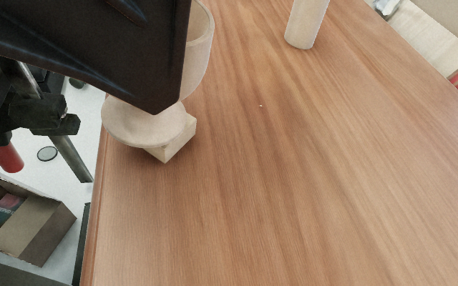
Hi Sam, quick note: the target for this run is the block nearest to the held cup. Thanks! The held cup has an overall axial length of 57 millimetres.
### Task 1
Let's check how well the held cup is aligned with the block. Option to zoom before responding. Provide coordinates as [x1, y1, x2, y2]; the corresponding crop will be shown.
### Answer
[30, 40, 200, 210]
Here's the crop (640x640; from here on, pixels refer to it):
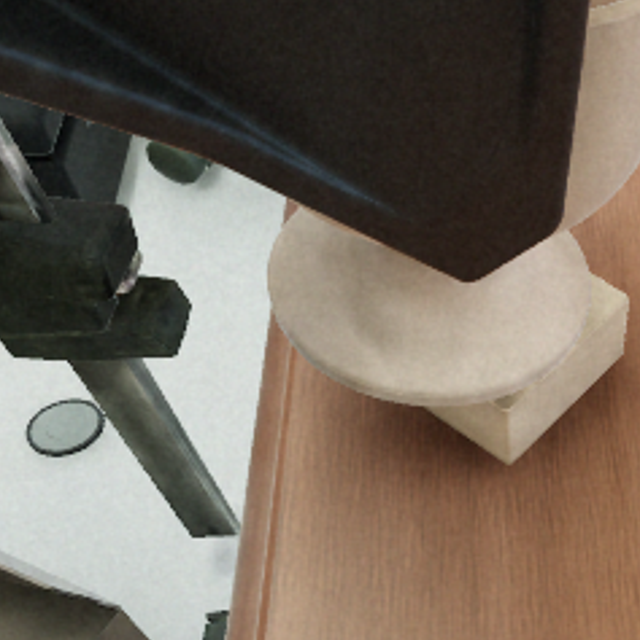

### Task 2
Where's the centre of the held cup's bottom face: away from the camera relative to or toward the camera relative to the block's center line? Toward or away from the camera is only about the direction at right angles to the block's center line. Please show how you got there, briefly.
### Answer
Bottom at (437, 289), block at (495, 300)
Gap along the axis ≈ 6.7 mm
Pushed straight on, it lands at (441, 319)
Its miss has a component of 16.8 px toward the camera
Scale that way ≈ 5.15 px/mm
Offset = 16.8 / 5.15 = 3.3 mm
So: toward

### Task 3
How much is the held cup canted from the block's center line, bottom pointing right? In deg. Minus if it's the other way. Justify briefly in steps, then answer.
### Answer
Bottom at (437, 289)
10 mm back along its center line: (439, 238)
If it were straight, that would be at (431, 237)
The difference has a component of 7.3 px right
At about 8.08 px/mm, that's 7.3 / 8.08 = 0.9 mm
Its top leans asin(0.9 / 10) = 5° that way, so its bottom points left
So: -5
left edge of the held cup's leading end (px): (270, 287)
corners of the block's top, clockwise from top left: (346, 305), (486, 204), (633, 295), (506, 413)
